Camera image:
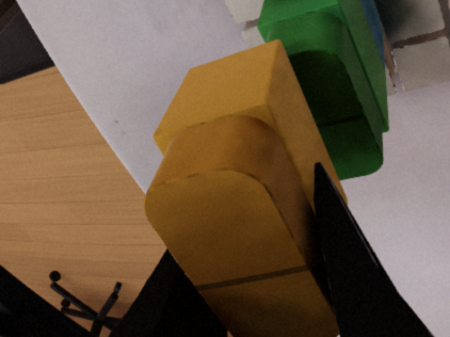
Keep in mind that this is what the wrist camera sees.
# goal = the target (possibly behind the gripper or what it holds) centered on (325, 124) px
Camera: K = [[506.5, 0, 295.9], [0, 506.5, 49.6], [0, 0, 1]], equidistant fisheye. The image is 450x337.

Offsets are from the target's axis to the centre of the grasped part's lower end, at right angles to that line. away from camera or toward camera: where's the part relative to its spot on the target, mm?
toward camera, 1.3 mm
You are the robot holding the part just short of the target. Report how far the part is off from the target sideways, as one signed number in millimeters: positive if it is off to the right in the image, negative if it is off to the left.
-16.0 mm
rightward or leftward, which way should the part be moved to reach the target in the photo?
rightward
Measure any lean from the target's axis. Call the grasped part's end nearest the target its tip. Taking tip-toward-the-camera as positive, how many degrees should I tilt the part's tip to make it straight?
14 degrees
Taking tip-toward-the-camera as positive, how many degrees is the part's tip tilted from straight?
-14 degrees
